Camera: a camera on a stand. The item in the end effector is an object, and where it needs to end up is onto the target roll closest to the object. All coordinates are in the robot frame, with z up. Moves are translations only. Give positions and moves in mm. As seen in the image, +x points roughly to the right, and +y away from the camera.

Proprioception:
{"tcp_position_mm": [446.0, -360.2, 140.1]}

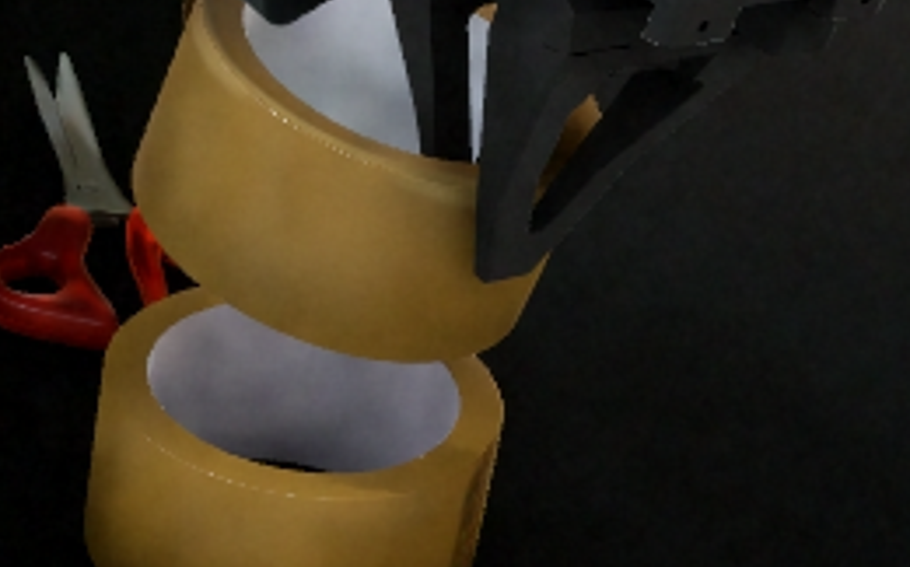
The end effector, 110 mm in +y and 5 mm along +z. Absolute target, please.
[446.0, -250.2, 145.1]
